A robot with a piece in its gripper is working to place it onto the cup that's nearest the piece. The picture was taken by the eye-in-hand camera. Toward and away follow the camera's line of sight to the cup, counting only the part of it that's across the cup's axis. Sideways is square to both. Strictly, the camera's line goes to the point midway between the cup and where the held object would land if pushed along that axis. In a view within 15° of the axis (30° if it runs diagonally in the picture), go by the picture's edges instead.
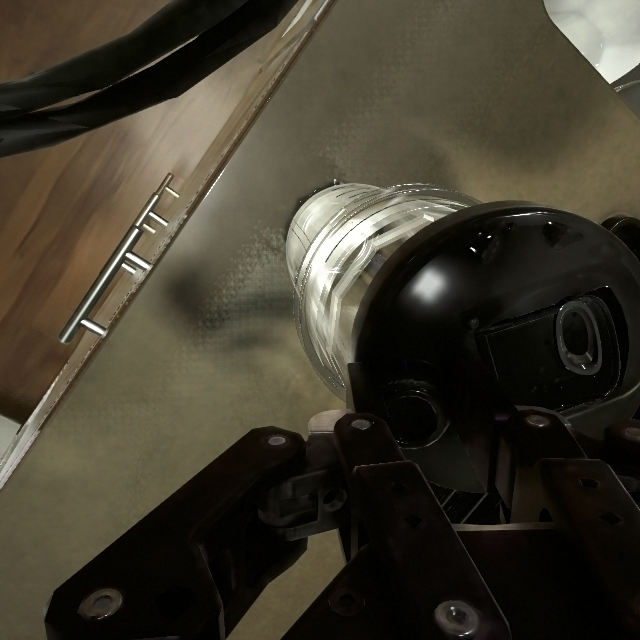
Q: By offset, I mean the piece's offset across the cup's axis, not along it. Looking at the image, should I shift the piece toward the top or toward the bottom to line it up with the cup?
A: Shift it toward the bottom of the image.

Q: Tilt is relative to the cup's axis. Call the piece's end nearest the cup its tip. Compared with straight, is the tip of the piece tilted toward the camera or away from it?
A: The tip is tilted 5.2° away from the camera.

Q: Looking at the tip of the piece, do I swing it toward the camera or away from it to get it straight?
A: Toward

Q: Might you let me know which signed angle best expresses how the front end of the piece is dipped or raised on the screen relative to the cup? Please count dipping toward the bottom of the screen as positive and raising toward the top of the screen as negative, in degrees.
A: -4.8°

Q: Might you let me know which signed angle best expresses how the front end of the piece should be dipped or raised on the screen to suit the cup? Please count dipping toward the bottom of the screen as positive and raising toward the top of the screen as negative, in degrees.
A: +4.8°
